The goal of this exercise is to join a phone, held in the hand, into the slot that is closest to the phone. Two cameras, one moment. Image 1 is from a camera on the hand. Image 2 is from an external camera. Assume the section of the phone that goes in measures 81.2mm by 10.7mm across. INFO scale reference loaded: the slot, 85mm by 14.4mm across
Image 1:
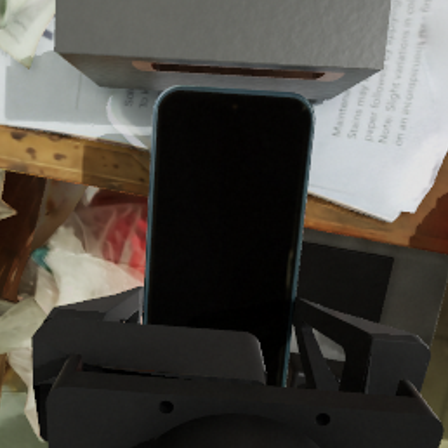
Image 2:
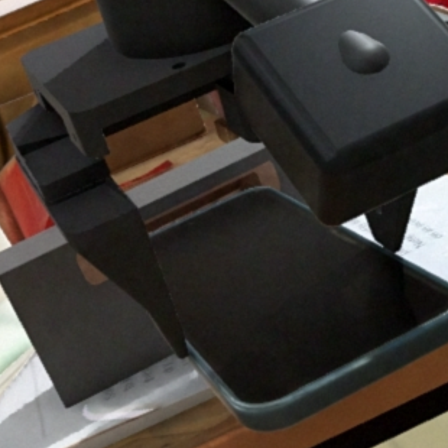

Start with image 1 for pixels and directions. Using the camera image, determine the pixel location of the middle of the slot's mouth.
(236, 71)
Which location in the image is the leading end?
(235, 89)
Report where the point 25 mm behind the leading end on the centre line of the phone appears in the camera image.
(231, 139)
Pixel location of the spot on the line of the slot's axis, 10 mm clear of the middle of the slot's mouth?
(234, 92)
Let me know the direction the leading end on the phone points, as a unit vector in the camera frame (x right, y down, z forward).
[0.06, -0.99, -0.14]
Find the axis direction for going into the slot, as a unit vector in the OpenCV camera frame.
[0.06, -0.99, -0.10]
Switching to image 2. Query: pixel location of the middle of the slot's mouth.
(182, 223)
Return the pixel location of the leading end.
(188, 226)
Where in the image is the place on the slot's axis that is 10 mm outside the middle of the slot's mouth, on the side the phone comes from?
(188, 227)
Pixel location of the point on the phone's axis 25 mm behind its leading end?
(206, 240)
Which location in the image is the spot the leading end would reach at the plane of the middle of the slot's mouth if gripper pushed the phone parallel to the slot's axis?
(182, 222)
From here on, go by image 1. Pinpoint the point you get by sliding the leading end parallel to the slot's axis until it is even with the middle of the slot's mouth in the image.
(236, 71)
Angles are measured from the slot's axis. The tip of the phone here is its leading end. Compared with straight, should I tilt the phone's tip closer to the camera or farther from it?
Farther from the camera.
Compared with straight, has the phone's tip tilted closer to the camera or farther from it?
Closer to the camera.
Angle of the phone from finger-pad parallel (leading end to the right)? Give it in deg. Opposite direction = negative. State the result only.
0
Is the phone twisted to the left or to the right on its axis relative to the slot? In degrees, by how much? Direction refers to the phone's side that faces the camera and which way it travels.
1° right
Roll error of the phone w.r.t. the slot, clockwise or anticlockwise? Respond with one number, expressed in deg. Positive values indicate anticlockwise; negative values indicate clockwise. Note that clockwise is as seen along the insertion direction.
-1
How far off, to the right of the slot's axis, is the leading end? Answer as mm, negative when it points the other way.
0
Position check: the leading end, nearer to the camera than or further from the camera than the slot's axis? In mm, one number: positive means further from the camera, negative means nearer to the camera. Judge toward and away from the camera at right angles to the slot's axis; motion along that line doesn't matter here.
0
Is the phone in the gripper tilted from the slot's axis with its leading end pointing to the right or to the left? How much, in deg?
0°
